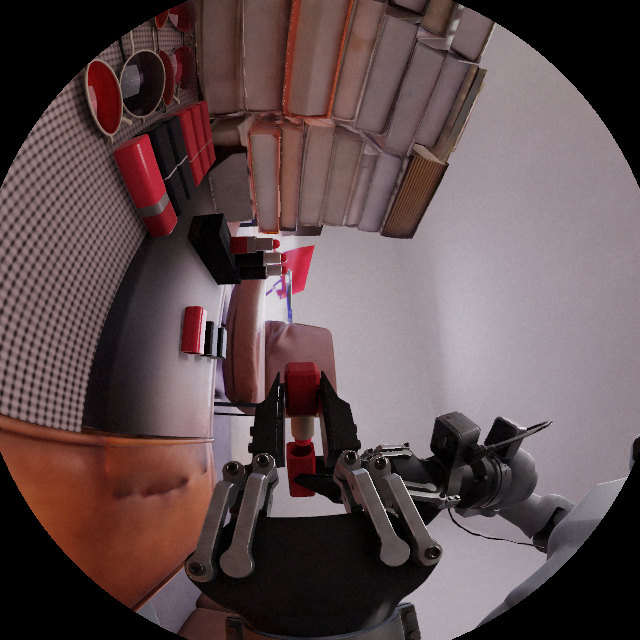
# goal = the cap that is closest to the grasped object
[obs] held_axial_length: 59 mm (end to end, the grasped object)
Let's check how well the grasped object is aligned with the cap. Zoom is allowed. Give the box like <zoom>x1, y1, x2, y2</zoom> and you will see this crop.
<zoom>250, 360, 360, 470</zoom>
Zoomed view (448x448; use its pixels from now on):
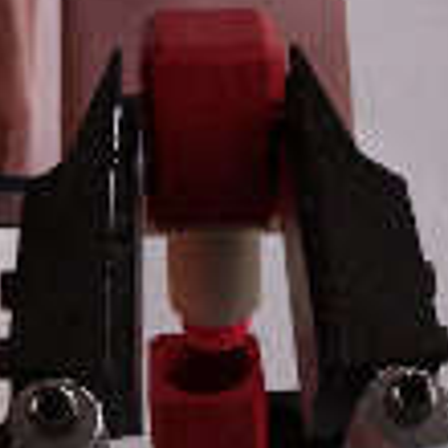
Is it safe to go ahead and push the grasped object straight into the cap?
No. Shift the grasped object 2 mm left and 4 mm to the far side. Then push it straight in.
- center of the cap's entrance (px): (205, 365)
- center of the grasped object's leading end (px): (216, 342)
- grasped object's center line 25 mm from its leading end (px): (213, 222)
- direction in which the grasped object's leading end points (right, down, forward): [-0.01, 0.99, 0.14]
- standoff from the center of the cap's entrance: 9 mm
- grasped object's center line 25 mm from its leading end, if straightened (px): (212, 222)
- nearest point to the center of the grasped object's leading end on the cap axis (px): (203, 328)
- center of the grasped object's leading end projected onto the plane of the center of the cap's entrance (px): (217, 380)
